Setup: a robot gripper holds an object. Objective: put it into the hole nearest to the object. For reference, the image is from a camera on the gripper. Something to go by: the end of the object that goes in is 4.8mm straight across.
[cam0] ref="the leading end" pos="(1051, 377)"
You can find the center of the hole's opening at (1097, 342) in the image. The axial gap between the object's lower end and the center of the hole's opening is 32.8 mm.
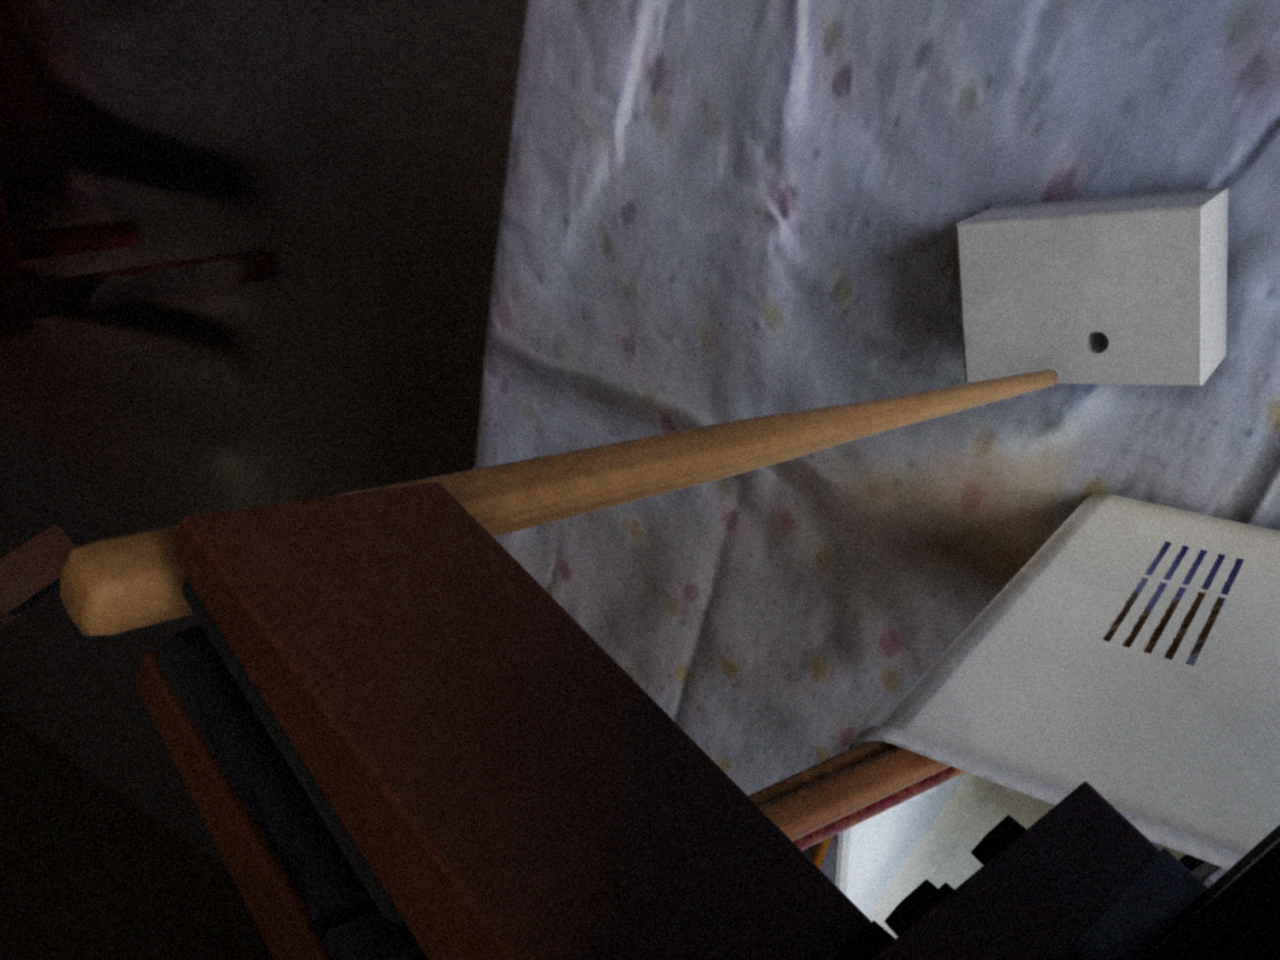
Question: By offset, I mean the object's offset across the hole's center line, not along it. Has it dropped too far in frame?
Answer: Yes

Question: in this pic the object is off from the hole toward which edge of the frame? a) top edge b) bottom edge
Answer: b

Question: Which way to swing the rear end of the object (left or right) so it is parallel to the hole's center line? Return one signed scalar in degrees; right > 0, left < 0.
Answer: 3

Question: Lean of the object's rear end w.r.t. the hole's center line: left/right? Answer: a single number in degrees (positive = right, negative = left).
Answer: -3

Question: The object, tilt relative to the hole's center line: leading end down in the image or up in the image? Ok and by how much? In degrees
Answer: Down, 10 degrees

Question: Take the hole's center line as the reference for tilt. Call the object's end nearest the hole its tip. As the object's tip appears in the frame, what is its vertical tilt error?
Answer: Tip tilted down
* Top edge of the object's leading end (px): (1053, 369)
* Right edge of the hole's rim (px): (1108, 344)
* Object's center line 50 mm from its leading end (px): (975, 394)
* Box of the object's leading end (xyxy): [1042, 369, 1059, 385]
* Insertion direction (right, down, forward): [0.58, -0.33, 0.74]
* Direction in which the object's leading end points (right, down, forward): [0.62, -0.15, 0.77]
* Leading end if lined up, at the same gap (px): (1061, 373)
